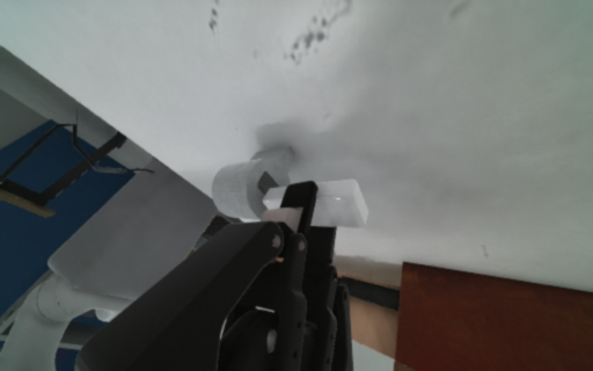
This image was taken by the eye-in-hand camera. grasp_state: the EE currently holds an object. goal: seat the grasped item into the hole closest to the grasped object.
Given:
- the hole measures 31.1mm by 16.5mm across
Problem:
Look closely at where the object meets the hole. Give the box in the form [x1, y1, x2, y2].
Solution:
[220, 110, 380, 270]
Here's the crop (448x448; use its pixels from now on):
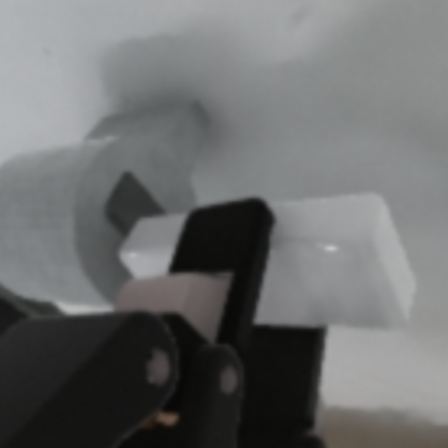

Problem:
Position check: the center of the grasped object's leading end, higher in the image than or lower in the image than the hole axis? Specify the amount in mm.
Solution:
lower, 13.8 mm

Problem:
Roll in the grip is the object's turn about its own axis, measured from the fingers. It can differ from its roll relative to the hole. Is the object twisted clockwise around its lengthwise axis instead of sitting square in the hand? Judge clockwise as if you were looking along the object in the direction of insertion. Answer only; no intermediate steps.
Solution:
yes

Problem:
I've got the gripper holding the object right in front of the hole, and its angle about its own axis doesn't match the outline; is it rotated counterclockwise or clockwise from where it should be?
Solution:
It's rotated 9° clockwise from where it should be.

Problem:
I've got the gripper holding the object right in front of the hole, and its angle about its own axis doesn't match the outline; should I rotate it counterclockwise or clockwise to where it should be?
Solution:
Rotate it 9° counterclockwise.

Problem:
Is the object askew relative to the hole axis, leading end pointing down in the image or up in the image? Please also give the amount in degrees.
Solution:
down, 4°

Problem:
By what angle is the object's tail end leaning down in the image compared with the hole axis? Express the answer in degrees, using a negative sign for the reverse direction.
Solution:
-4

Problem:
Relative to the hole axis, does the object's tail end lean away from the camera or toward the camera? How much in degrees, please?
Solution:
0°

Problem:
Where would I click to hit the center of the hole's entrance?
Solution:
(144, 222)

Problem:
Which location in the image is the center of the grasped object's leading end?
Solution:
(152, 270)

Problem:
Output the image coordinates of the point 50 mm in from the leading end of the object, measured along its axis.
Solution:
(308, 265)

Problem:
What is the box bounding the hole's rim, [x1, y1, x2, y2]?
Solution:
[99, 166, 182, 275]

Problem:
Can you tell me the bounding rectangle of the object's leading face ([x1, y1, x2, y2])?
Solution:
[112, 216, 186, 322]

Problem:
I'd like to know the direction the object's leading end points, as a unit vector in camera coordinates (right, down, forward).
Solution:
[-0.81, 0.09, 0.59]

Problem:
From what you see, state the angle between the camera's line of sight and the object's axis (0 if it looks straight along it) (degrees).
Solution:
47°

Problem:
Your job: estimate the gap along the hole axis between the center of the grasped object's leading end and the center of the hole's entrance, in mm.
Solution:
3.3 mm

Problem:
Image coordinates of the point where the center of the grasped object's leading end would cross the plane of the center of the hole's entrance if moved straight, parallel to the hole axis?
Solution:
(144, 269)

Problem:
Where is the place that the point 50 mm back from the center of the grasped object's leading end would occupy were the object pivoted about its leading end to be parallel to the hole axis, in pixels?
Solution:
(308, 279)
